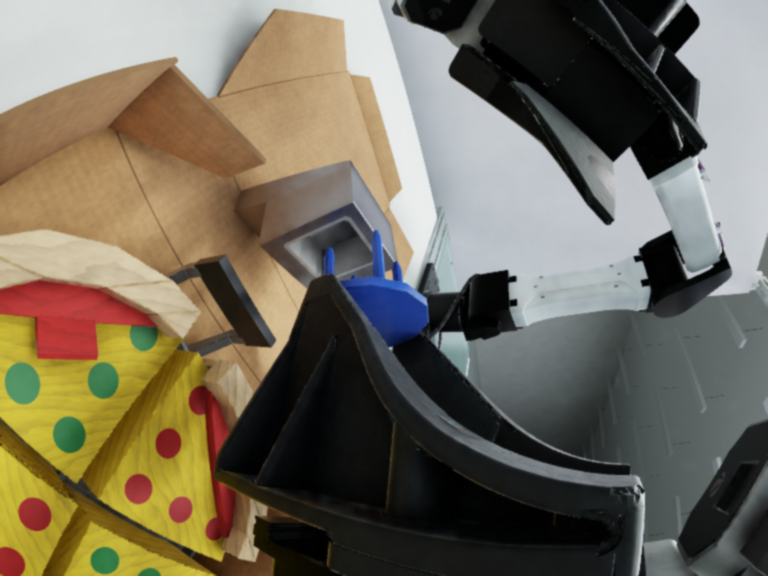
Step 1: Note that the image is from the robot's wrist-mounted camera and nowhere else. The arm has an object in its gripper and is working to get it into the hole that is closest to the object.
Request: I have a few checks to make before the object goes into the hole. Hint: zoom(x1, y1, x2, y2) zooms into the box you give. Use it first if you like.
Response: zoom(230, 140, 460, 370)
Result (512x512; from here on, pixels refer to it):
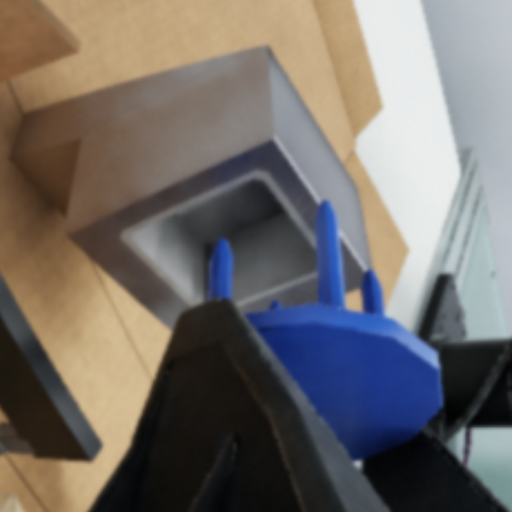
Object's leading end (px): [298, 256]
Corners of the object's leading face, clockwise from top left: [213, 239], [328, 196], [377, 273], [272, 307]
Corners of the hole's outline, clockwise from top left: [127, 235], [260, 175], [328, 266], [206, 313]
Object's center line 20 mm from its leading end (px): [300, 330]
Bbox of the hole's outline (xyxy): [127, 175, 328, 313]
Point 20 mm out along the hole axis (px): [232, 322]
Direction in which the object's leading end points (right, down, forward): [-0.06, -0.81, 0.59]
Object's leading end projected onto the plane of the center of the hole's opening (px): [296, 239]
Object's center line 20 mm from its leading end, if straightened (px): [305, 330]

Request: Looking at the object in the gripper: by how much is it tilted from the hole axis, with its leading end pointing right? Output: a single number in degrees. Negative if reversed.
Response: +2.9

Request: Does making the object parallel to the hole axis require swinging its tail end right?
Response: Yes

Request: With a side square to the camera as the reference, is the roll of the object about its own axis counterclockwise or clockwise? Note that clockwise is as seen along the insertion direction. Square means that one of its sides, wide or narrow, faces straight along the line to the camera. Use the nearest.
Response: Counterclockwise

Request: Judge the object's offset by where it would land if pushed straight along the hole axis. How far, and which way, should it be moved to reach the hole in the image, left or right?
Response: 15 mm left
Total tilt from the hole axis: 2.9°
